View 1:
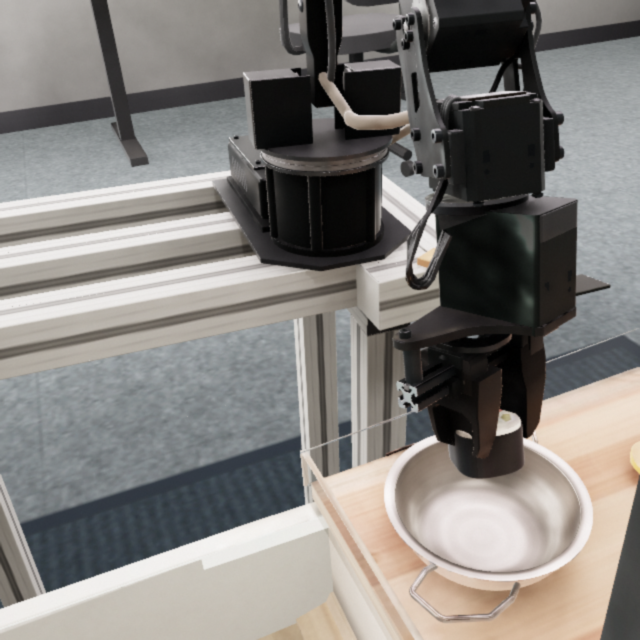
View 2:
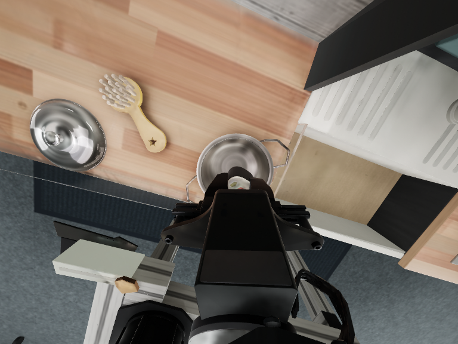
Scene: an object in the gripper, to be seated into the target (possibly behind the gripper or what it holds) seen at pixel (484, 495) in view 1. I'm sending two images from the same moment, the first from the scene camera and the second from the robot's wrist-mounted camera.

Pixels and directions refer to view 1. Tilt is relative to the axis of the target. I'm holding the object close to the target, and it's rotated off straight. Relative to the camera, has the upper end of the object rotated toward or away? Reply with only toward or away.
away
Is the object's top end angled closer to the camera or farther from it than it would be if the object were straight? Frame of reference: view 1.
It's angled farther from the camera.
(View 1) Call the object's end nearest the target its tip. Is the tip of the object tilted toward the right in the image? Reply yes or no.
yes
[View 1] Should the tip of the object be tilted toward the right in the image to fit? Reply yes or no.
no
